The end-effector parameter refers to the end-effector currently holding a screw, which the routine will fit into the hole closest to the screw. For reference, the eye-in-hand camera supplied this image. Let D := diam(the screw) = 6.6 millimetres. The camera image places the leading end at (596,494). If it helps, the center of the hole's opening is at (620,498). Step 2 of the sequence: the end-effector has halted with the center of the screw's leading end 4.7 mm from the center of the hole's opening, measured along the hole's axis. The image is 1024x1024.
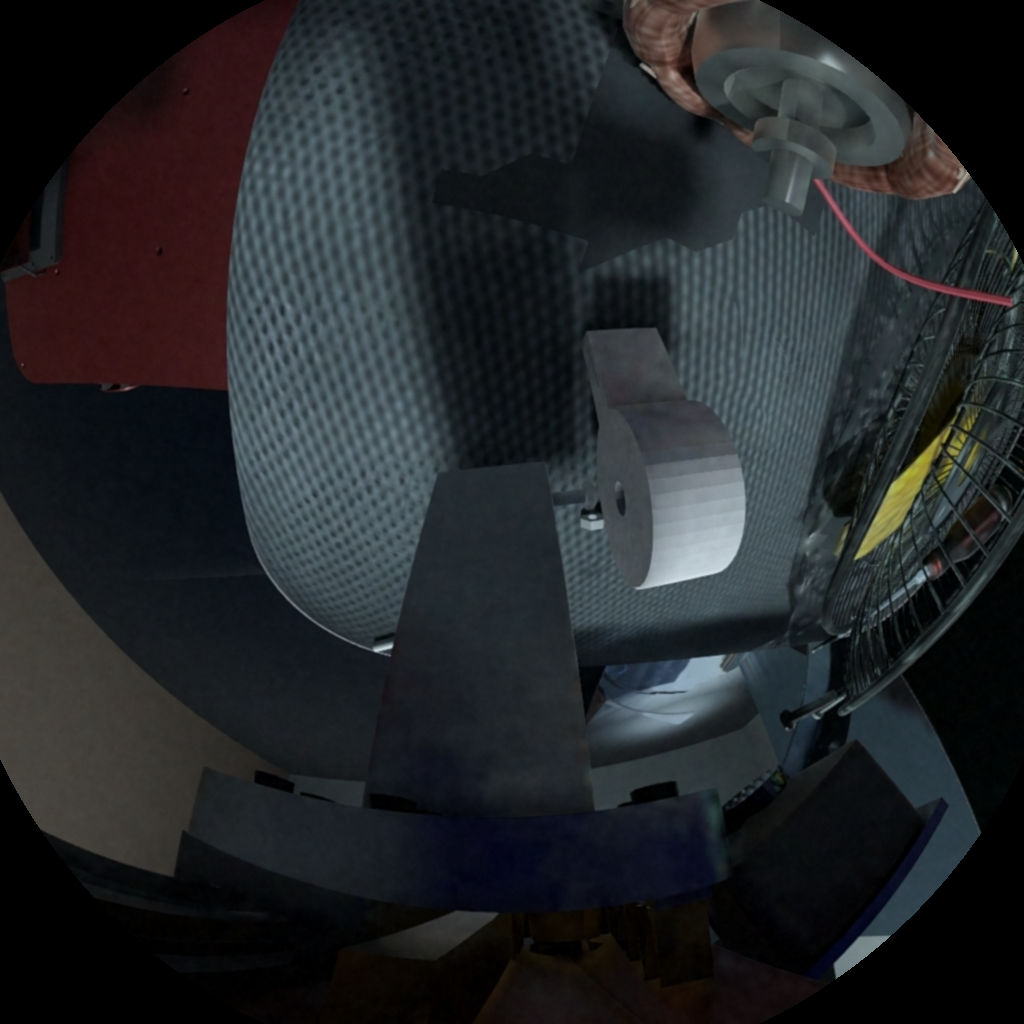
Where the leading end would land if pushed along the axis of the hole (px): (615,491)
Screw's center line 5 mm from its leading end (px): (574,496)

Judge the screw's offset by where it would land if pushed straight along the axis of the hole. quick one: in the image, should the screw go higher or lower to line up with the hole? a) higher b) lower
b

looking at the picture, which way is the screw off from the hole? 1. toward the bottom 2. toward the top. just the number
2
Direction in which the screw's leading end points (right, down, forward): [0.99, -0.12, -0.01]
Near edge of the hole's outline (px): (625,498)

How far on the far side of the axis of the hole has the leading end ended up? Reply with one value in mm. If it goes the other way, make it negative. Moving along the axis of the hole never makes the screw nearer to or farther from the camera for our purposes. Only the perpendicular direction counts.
2.9

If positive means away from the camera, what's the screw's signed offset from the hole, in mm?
+2.9 mm
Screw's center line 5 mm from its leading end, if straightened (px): (574,497)
